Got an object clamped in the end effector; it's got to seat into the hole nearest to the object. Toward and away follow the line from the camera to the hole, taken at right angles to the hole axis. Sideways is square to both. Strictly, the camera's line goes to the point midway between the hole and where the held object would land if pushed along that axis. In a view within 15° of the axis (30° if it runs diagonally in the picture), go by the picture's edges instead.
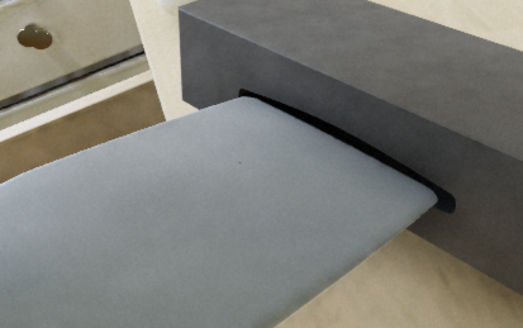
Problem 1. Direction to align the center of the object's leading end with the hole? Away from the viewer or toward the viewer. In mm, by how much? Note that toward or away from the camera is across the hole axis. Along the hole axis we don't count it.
3.1 mm away
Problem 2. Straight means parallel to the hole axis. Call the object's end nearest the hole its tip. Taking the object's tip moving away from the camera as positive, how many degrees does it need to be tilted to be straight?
-2°
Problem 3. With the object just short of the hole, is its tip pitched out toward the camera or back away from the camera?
Back away from the camera
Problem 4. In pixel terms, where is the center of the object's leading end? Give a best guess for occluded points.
[334, 138]
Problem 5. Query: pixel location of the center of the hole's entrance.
[332, 142]
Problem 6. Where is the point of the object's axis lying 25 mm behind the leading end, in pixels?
[252, 181]
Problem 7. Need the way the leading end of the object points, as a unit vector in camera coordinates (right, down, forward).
[0.75, -0.28, 0.61]
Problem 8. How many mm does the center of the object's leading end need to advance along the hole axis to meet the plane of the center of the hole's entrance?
1.7 mm
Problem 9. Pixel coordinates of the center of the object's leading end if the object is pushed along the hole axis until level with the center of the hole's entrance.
[339, 135]
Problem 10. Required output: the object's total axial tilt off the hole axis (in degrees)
3
